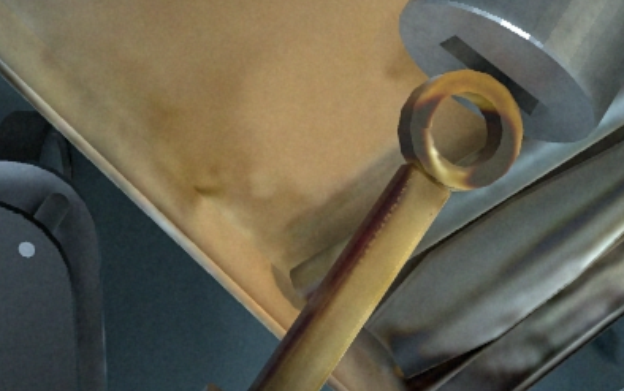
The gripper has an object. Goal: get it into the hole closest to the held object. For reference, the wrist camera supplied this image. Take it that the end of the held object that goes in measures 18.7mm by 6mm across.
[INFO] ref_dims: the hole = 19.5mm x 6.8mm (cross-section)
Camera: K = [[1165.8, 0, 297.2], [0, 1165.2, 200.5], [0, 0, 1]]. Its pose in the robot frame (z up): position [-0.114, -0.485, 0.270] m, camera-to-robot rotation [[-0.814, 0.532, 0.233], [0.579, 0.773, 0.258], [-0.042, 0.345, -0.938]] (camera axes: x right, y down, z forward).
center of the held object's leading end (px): (491, 83)
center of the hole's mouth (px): (493, 76)
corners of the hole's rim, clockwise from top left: (438, 44), (455, 34), (549, 109), (529, 115)
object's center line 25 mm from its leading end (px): (406, 211)
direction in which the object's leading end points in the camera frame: [0.56, -0.81, 0.15]
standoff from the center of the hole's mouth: 1.1 mm
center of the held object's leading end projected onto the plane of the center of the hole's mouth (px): (495, 78)
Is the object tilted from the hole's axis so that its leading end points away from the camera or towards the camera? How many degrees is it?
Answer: 5 deg towards
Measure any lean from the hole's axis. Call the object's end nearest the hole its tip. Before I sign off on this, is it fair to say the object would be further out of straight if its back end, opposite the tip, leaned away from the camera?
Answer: Yes
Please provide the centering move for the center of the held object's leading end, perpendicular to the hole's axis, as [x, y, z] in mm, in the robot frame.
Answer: [0.0, -0.4, 0.2]
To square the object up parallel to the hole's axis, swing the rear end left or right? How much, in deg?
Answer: 1 deg right
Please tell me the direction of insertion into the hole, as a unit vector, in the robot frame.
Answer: [-0.82, -0.25, -0.52]
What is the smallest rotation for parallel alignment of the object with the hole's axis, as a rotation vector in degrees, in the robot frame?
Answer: [1, -5, 0]
